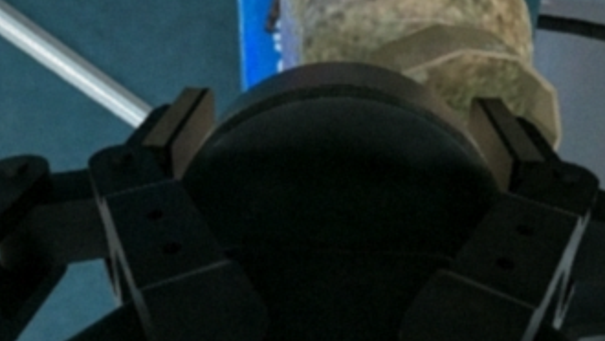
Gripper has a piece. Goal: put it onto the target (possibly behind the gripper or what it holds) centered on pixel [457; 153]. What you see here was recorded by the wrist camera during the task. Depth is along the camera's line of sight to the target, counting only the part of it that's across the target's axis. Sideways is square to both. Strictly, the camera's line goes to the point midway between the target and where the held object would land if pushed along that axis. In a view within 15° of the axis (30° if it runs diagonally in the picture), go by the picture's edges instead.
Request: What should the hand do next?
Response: Swing the piece's back end 7° right and 15° to the far side, pivoting on its leading end. Move the piece 30.5 mm right and 15.9 mm to the far side. Then push it straight on.
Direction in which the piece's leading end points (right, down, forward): [0.04, -0.30, 0.95]
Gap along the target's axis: 13.7 mm
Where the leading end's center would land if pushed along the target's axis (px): (326, 165)
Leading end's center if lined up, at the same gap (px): (480, 184)
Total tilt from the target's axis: 16°
